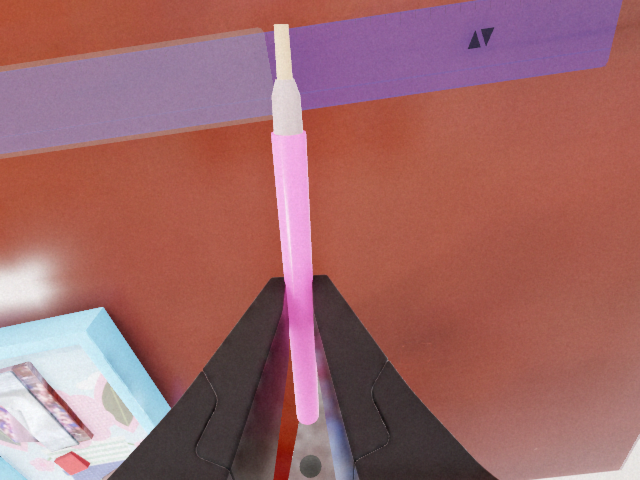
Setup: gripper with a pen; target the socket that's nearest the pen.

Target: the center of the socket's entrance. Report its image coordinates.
(310, 466)
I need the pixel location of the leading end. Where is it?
(307, 414)
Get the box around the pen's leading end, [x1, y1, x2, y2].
[296, 404, 319, 424]
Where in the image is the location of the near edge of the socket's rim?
(311, 477)
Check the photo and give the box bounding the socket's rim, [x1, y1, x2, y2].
[299, 454, 321, 477]
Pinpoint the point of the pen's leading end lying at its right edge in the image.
(319, 413)
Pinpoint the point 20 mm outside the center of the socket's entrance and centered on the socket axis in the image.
(309, 433)
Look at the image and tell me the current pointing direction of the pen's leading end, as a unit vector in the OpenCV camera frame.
[0.03, 0.88, 0.47]
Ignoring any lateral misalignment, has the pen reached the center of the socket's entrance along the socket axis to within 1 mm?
No
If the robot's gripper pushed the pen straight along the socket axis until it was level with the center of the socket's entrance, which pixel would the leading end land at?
(310, 473)
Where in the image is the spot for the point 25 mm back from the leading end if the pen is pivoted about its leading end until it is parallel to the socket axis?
(305, 359)
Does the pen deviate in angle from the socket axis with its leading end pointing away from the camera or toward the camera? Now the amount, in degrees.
1.0 degrees toward
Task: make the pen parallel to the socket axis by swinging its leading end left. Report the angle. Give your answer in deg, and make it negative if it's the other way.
0.8
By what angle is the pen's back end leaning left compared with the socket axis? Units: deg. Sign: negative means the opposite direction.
0.8
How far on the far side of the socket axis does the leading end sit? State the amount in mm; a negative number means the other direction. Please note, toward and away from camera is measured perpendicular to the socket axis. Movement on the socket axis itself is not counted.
-3
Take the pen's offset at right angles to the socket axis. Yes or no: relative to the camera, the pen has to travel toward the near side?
No
